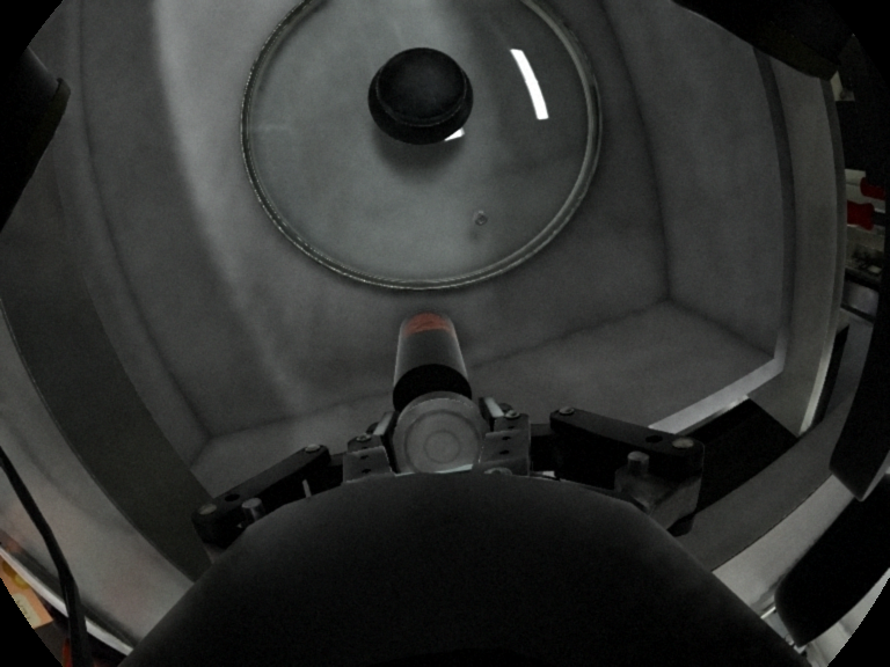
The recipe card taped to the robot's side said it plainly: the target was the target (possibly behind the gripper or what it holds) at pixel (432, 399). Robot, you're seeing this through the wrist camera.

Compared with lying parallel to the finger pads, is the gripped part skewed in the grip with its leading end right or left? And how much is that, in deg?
0°

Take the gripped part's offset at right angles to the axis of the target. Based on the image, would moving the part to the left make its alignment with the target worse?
No

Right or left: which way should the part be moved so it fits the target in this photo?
left

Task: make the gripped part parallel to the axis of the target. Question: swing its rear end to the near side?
no
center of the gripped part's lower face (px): [441, 436]
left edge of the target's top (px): [392, 402]
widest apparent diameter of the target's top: 80 px
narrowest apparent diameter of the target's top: 67 px
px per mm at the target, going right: 2.0
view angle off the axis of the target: 33°
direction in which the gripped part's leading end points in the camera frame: [-0.02, -0.07, 1.00]
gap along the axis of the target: 29.4 mm
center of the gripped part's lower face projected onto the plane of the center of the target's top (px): [437, 399]
